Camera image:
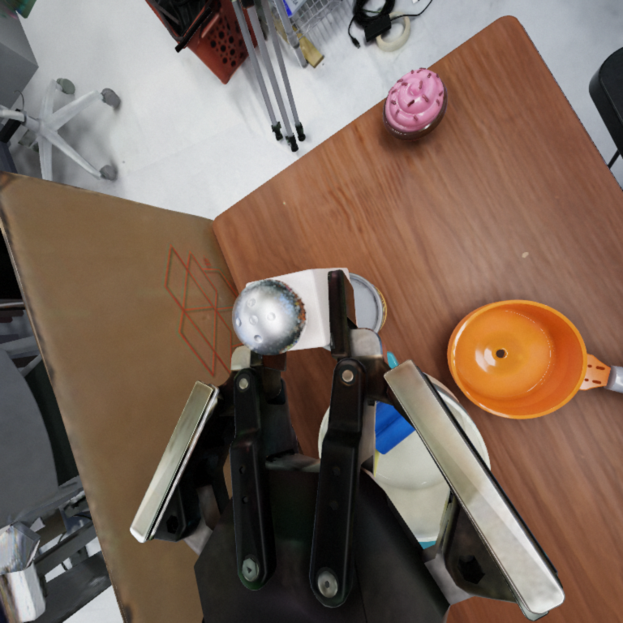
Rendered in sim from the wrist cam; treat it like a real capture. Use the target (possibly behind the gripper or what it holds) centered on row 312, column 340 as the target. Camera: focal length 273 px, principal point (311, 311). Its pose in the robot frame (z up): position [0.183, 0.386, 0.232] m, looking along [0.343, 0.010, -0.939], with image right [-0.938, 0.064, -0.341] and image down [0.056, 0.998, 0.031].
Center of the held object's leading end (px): (323, 304)
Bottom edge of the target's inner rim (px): (340, 349)
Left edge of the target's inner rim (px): (306, 312)
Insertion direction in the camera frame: [0.34, -0.03, 0.94]
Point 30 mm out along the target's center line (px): (330, 314)
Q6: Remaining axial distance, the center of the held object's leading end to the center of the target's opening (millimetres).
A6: Can't tell exactly from nearly end-on: about 62 to 85 mm. A look from the side would settle it.
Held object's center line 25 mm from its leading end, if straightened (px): (308, 304)
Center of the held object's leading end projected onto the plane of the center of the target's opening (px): (348, 303)
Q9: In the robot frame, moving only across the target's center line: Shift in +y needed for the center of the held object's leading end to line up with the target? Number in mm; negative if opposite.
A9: 7
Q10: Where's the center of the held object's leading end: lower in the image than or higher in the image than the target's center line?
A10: Higher
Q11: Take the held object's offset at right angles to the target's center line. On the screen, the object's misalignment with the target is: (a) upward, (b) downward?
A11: (a) upward
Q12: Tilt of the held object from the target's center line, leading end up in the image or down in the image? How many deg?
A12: 3° up
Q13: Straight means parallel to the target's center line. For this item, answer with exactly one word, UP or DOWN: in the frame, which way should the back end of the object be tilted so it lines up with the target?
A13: UP
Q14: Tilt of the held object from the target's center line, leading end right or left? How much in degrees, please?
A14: 1° left
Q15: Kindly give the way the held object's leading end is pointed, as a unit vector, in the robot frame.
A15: [0.02, -0.06, -1.00]
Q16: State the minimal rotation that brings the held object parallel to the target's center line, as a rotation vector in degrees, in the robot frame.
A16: [4, 1, 0]
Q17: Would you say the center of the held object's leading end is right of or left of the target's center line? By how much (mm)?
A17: 6 mm right
